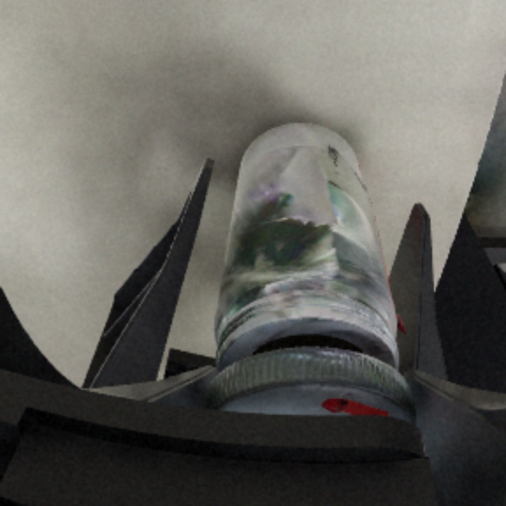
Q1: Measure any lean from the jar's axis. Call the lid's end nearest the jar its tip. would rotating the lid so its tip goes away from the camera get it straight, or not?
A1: yes

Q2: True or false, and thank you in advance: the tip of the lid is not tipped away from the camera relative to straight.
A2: True

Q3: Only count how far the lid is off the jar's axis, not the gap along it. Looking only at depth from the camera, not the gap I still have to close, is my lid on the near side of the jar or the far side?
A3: It's on the far side.

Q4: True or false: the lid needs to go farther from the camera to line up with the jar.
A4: False

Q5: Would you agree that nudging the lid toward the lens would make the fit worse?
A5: No
